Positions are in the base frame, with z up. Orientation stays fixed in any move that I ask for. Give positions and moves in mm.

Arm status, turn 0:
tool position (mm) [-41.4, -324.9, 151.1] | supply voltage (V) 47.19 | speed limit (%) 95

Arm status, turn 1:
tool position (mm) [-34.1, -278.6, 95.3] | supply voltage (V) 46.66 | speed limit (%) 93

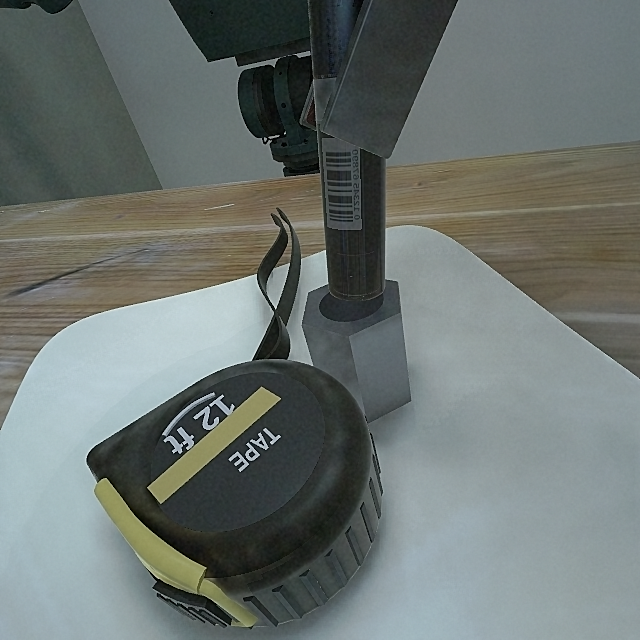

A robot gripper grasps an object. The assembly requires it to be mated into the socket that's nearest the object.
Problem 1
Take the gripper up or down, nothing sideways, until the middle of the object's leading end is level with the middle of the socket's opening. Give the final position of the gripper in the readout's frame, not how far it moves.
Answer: [-34.1, -278.6, 93.3]
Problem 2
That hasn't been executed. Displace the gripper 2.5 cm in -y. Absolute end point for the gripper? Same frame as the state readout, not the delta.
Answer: [-34.1, -303.6, 95.3]
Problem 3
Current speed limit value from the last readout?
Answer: 93%
